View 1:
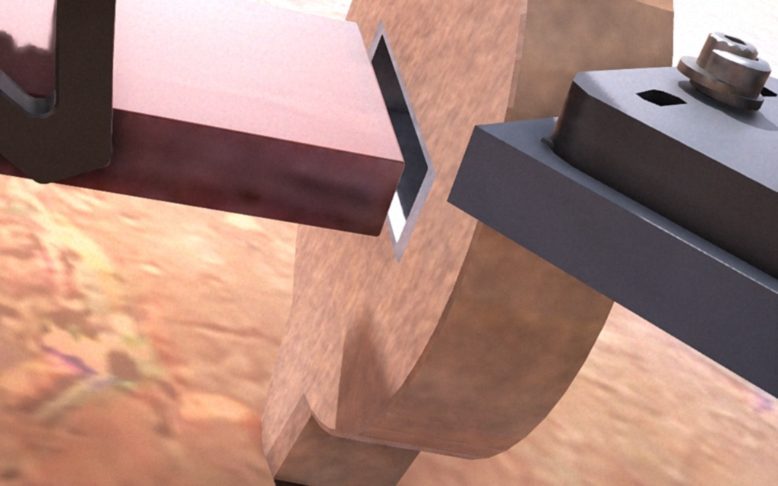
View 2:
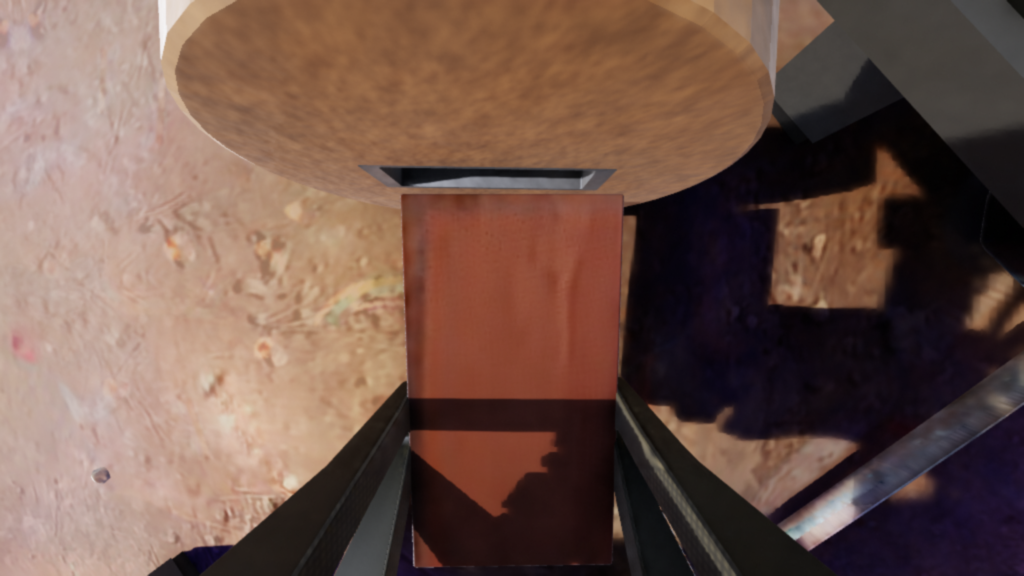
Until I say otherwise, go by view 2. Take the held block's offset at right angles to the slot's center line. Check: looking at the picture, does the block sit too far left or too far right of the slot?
Too far right

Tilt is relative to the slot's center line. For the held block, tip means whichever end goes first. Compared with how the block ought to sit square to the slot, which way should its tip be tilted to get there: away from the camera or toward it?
Away from the camera

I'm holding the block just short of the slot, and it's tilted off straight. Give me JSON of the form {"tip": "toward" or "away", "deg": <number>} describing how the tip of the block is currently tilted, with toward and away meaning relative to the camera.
{"tip": "toward", "deg": 2.7}

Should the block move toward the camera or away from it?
away
